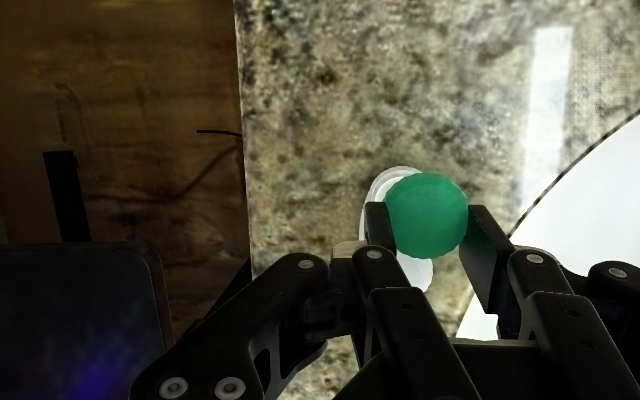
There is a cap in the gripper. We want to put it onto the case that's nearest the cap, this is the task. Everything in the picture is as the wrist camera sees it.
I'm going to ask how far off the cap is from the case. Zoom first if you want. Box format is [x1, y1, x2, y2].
[300, 70, 490, 260]
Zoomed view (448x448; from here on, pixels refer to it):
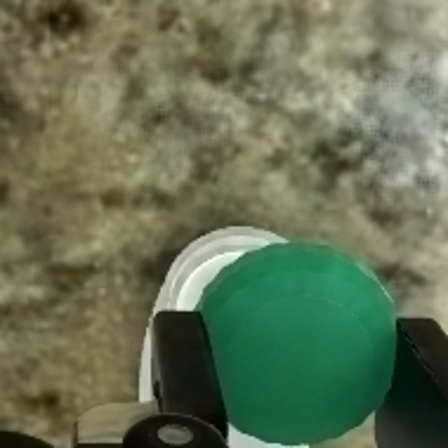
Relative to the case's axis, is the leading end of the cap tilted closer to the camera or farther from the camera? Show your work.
Leading end at [291, 337]
10 mm back along its center line: [298, 363]
If it were straight, that would be at [296, 356]
The difference has a component of 7.3 px farther from the camera
At about 6.46 px/mm, that's 7.3 / 6.46 = 1.1 mm
Its back end leans asin(1.1 / 10) = 6° that way, so its leading end points closer to the camera
Answer: Closer
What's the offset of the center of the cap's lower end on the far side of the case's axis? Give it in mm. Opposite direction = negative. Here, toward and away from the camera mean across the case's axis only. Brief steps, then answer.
Leading end at [291, 337], case at [241, 315]
Gap along the axis ≈ 29.5 mm
Pushed straight on, it lands at [279, 291]
Its miss has a component of 17.5 px closer to the camera
Scale that way ≈ 5.27 px/mm
Offset = 17.5 / 5.27 = 3.3 mm
Answer: -3.3
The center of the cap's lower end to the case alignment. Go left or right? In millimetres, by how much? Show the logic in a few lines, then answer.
Leading end at [291, 337], case at [241, 315]
Gap along the axis ≈ 29.5 mm
Pushed straight on, it lands at [279, 291]
Its miss has a component of 41.8 px right
Scale that way ≈ 5.56 px/mm
Offset = 41.8 / 5.56 = 7.5 mm
Answer: 7.5 mm left
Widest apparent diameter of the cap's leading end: 209 px
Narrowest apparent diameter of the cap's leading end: 187 px
